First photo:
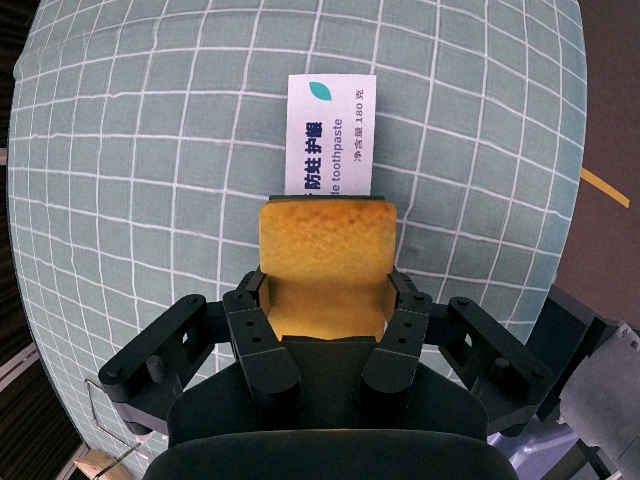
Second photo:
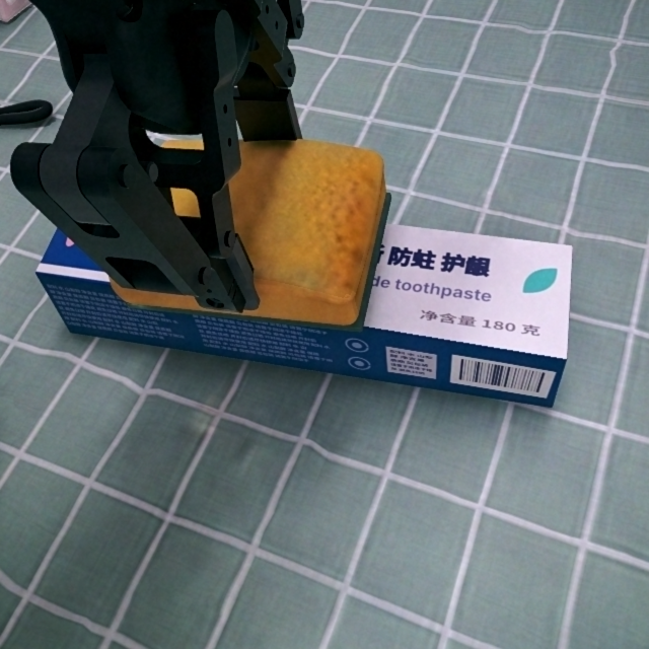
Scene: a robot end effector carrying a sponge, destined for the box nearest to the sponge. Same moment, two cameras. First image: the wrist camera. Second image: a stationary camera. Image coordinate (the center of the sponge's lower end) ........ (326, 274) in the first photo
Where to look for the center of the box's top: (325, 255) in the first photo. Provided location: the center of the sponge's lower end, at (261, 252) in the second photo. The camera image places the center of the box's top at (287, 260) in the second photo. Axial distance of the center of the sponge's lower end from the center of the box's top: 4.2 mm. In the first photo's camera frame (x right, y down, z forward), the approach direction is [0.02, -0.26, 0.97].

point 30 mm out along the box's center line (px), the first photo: (325, 273)
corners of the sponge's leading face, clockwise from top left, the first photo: (268, 195), (383, 194), (373, 336), (279, 336)
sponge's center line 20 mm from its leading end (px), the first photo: (326, 288)
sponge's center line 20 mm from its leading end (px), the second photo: (248, 221)
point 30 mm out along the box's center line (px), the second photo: (273, 213)
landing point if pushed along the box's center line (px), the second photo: (263, 258)
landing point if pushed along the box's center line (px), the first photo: (326, 271)
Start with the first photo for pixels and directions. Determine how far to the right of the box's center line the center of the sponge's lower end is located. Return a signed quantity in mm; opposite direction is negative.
0
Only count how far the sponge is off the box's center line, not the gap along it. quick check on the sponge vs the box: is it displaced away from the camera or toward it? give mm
away from the camera, 10 mm
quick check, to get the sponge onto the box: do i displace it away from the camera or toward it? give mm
toward the camera, 10 mm
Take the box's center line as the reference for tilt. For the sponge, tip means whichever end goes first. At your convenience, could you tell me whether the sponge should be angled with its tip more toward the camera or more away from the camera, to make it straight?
Away
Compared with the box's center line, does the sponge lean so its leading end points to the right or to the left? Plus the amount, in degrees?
0 degrees
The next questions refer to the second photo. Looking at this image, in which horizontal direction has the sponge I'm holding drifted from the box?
To the left.
